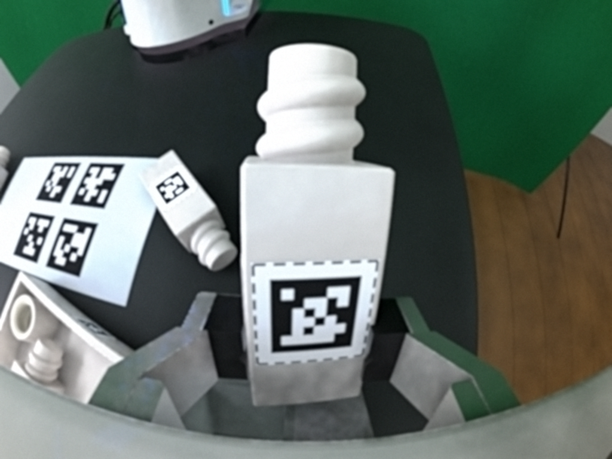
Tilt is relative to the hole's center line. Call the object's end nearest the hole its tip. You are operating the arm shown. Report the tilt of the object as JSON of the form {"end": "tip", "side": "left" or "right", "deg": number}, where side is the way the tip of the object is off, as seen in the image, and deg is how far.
{"end": "tip", "side": "right", "deg": 2}
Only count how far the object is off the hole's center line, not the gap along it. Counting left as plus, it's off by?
-20.8 mm
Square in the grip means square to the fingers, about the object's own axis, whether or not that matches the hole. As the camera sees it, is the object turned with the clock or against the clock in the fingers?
against
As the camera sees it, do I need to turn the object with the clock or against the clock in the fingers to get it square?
with
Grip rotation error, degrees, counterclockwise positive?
+8°
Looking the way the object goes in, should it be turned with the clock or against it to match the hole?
With it
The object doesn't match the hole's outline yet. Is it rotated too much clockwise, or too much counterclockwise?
It's rotated too much counterclockwise.
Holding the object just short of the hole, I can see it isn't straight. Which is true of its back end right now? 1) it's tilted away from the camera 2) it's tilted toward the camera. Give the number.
2
